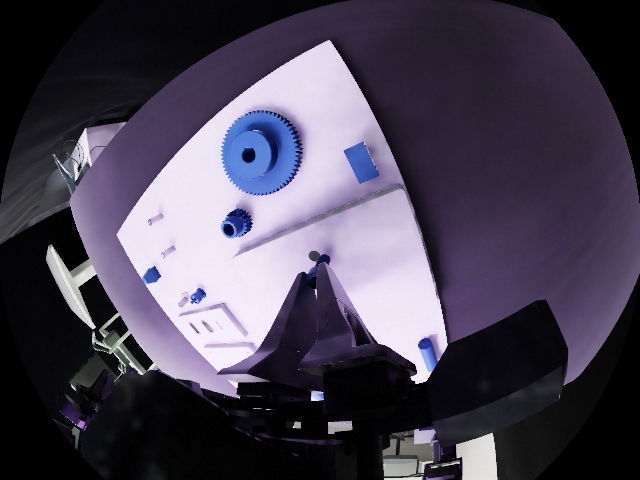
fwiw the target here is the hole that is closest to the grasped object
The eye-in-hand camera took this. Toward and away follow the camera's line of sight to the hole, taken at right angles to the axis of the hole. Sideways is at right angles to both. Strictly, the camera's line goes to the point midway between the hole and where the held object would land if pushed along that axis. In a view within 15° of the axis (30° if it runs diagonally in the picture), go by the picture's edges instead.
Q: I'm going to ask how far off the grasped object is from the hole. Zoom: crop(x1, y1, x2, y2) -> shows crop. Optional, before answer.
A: crop(270, 220, 370, 320)
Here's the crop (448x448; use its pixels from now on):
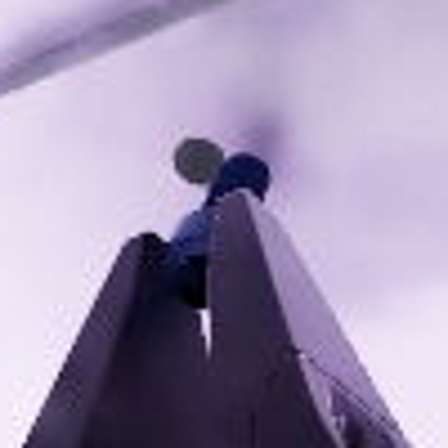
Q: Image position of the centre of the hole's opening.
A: (199, 162)
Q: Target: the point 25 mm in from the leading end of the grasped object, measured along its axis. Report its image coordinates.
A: (208, 261)
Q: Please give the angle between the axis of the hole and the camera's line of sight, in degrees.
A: 33 deg
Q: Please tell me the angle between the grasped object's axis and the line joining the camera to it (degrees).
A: 31 deg
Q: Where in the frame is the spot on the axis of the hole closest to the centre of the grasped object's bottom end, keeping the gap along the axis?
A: (196, 168)
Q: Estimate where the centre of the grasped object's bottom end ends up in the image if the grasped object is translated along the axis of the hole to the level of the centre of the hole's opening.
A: (248, 168)
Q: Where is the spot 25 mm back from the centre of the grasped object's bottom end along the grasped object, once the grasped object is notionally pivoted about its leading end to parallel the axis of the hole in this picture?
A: (207, 263)
